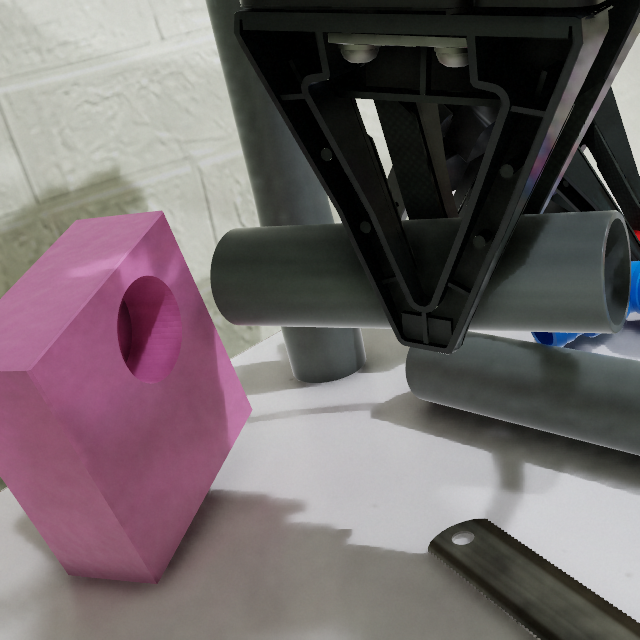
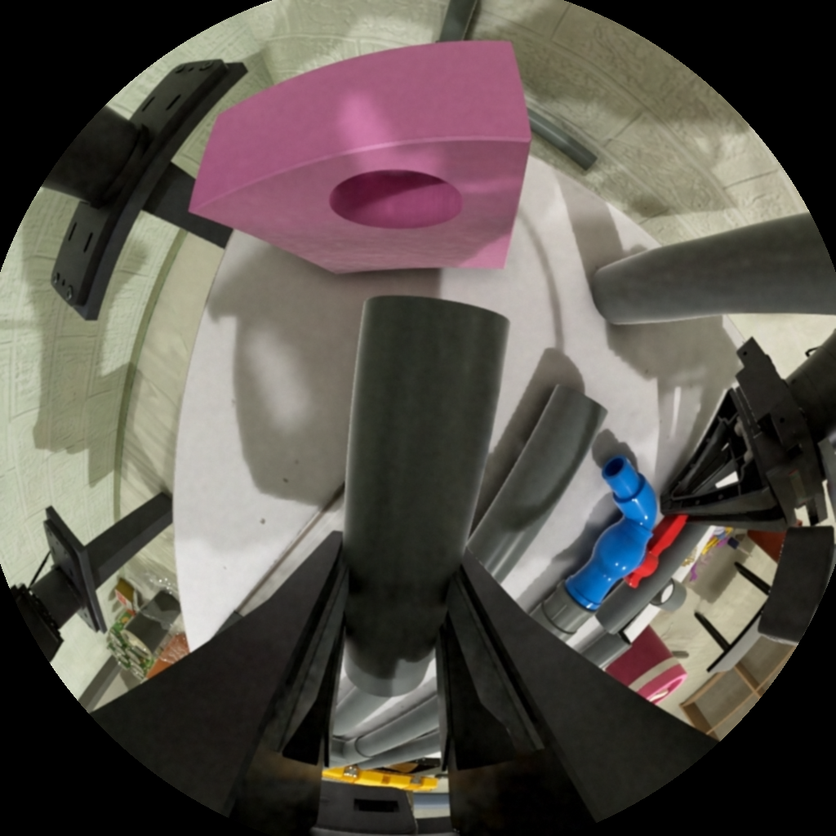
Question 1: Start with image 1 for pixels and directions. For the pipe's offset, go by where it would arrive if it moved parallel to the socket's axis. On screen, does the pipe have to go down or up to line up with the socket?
Down
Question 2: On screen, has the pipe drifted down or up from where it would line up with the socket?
Up
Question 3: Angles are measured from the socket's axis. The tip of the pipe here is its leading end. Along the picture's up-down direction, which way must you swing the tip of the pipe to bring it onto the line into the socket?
Downward
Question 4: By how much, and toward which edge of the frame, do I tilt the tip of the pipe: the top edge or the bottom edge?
3° toward the bottom edge
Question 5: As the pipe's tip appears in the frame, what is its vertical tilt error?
Tip tilted up
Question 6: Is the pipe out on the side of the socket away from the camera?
Yes
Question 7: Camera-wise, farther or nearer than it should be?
Farther
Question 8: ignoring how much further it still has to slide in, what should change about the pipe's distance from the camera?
make it closer
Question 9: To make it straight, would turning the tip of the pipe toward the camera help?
Yes
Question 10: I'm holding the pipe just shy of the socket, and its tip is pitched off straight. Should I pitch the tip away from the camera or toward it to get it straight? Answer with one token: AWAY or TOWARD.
TOWARD
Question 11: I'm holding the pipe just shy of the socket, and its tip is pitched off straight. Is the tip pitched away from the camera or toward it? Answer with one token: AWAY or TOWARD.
AWAY
